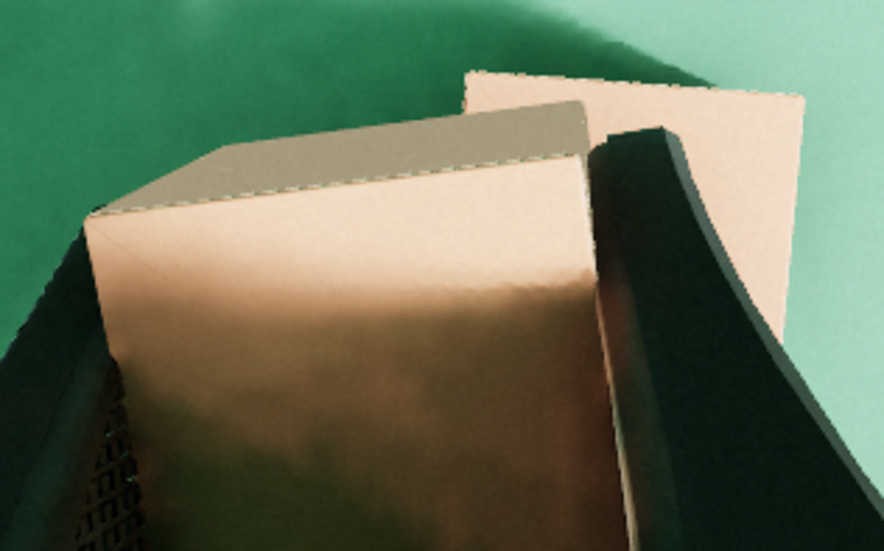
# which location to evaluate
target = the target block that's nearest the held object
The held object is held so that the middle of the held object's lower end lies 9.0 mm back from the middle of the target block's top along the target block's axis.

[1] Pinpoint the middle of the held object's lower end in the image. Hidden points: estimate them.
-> (425, 295)
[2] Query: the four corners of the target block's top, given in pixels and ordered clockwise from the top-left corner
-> (464, 69), (808, 93), (778, 419), (441, 394)
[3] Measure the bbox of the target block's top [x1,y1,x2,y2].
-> [441, 69, 808, 419]
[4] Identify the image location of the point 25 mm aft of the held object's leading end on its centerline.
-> (375, 395)
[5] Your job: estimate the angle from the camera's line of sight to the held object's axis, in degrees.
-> 16.9 degrees
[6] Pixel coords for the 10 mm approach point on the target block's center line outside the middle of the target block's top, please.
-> (634, 260)
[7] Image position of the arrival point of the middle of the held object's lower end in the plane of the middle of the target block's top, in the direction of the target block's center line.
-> (431, 279)
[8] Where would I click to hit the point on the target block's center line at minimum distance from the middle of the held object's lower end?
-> (633, 258)
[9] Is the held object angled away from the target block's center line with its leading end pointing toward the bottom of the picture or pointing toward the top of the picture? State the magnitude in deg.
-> Up, 6.2 degrees
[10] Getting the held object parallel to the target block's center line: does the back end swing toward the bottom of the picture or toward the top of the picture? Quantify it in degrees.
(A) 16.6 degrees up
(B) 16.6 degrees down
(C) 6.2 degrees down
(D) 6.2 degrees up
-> D
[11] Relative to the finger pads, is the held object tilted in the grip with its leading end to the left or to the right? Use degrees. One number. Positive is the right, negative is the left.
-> +0.3
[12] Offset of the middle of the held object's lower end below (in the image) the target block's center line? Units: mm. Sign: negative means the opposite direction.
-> +3.1
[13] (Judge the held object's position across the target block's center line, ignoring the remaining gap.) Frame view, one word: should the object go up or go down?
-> up
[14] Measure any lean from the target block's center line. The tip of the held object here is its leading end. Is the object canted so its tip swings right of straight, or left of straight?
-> Right
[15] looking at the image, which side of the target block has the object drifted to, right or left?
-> left
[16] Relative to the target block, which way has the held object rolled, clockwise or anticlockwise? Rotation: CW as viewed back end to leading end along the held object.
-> Anticlockwise
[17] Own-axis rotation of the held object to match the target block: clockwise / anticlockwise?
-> Clockwise
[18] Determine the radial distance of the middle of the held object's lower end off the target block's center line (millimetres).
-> 17.7 mm
